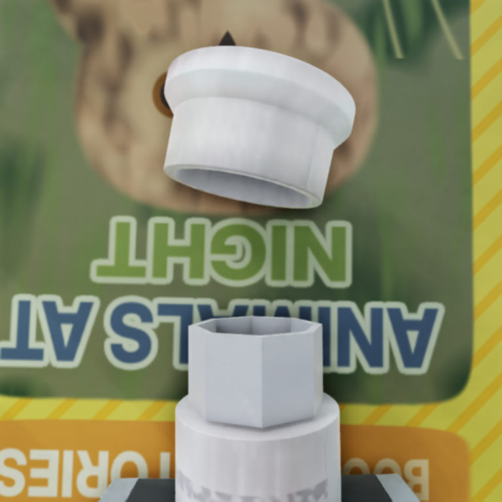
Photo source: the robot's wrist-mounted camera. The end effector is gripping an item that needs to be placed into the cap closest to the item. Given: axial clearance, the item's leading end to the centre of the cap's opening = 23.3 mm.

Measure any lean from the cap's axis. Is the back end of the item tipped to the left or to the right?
right

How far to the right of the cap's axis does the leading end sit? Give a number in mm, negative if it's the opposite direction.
7.1

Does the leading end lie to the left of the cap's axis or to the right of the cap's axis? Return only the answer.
right

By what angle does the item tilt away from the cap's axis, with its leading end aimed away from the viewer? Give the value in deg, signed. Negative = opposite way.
1

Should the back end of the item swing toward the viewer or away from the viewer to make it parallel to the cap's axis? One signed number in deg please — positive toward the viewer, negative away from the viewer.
-1

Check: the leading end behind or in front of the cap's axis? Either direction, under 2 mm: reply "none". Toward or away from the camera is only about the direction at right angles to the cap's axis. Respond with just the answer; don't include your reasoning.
none

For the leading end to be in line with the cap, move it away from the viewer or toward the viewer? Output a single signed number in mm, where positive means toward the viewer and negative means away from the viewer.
-0.4

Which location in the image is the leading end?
[256, 324]

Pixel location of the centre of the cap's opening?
[242, 190]

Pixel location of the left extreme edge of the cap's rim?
[174, 176]

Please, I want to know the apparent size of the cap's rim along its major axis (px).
141

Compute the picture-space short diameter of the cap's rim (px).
25

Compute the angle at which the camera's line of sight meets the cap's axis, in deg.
80

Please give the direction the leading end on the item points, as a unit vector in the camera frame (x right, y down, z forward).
[-0.01, -1.00, 0.04]

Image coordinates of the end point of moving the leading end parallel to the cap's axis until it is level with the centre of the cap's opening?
[281, 197]

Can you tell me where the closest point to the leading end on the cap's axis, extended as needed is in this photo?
[217, 316]

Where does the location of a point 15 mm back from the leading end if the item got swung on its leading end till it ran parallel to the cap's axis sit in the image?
[239, 407]
